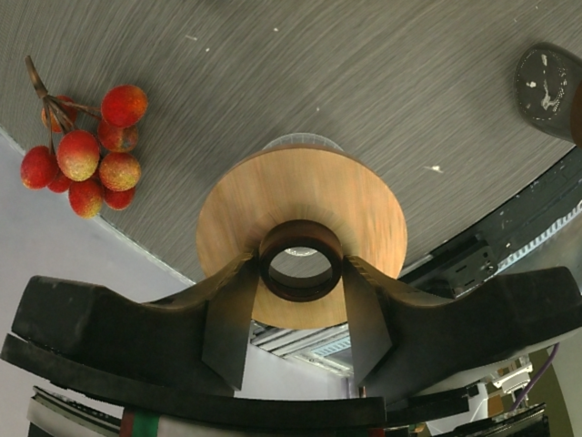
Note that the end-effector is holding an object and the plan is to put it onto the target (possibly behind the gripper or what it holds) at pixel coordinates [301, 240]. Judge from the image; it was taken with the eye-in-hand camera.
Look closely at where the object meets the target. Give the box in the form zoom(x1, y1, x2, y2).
zoom(130, 87, 480, 437)
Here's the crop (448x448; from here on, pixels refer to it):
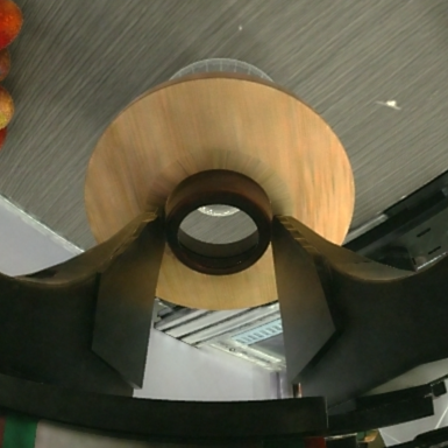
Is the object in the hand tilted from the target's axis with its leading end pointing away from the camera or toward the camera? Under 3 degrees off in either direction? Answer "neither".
away
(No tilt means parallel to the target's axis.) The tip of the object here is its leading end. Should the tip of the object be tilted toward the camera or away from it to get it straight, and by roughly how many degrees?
Toward the camera, 12.2°
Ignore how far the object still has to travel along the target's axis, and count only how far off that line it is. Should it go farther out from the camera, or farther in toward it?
Farther out from the camera, 19 mm.
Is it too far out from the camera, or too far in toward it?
Too far in toward the camera, 19 mm.
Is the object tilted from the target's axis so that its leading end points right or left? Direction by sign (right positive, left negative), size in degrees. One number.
-0.1
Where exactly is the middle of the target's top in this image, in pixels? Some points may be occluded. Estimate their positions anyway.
[218, 195]
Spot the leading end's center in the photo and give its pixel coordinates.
[219, 203]
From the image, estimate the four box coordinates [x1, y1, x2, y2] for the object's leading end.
[92, 72, 346, 294]
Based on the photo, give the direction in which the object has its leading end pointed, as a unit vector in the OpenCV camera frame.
[0.05, -0.44, 0.90]
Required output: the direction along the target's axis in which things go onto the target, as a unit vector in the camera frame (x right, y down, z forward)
[0.05, -0.62, 0.78]
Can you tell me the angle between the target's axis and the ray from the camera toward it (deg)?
42.7 degrees
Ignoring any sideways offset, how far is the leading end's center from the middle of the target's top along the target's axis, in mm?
25 mm
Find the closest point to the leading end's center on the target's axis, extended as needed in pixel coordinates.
[217, 230]
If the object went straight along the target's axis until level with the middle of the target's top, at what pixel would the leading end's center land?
[220, 168]
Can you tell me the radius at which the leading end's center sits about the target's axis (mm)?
19 mm
